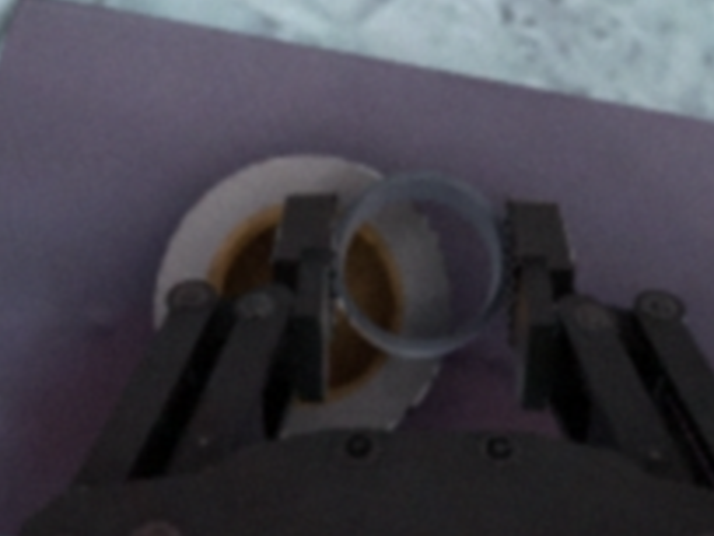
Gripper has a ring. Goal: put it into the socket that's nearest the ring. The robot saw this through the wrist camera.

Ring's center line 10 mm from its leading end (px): (419,262)
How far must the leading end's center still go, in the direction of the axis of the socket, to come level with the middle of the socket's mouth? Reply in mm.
Hard to tell when looking along the axis: roughly 0 to 13 mm. A look from the side would settle it.
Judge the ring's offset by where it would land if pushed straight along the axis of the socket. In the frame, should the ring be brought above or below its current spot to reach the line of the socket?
Below
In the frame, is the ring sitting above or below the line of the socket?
Above
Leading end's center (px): (417,271)
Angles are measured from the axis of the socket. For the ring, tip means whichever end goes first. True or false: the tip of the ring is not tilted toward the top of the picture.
True
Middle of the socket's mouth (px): (302,301)
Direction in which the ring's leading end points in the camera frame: [0.01, 0.31, 0.95]
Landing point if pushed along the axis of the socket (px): (417,273)
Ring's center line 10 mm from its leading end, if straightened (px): (419,266)
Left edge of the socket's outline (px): (211,301)
